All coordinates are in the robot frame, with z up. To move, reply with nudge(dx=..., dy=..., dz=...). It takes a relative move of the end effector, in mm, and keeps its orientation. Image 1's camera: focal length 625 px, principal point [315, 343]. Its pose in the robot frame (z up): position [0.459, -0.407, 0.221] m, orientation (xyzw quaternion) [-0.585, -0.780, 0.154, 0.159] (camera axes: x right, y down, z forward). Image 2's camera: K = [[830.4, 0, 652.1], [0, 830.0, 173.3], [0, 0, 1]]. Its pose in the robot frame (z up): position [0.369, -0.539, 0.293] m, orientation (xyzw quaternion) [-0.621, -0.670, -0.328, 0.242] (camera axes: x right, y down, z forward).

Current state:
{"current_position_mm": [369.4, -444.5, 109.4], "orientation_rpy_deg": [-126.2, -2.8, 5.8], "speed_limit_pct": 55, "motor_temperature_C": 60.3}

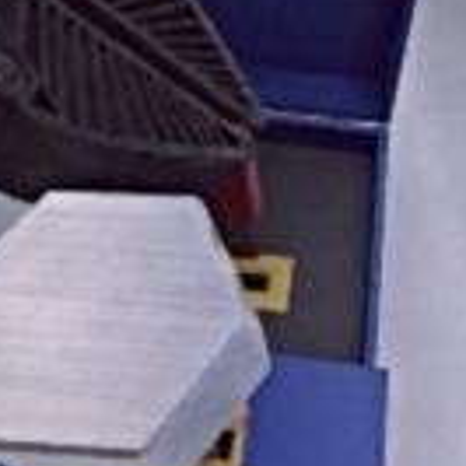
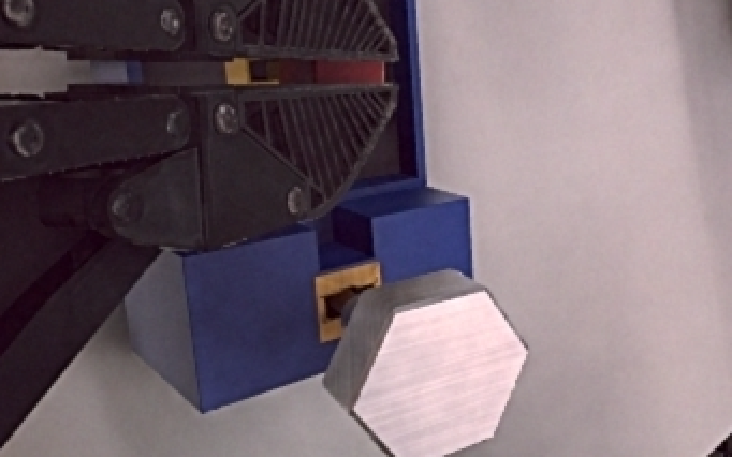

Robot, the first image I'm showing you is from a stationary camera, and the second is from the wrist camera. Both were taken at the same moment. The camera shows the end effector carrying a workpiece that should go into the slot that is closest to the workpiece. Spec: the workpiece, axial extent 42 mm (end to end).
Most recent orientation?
[-126.2, -2.8, 5.8]
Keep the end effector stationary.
nudge(dx=0.0, dy=0.0, dz=0.0)
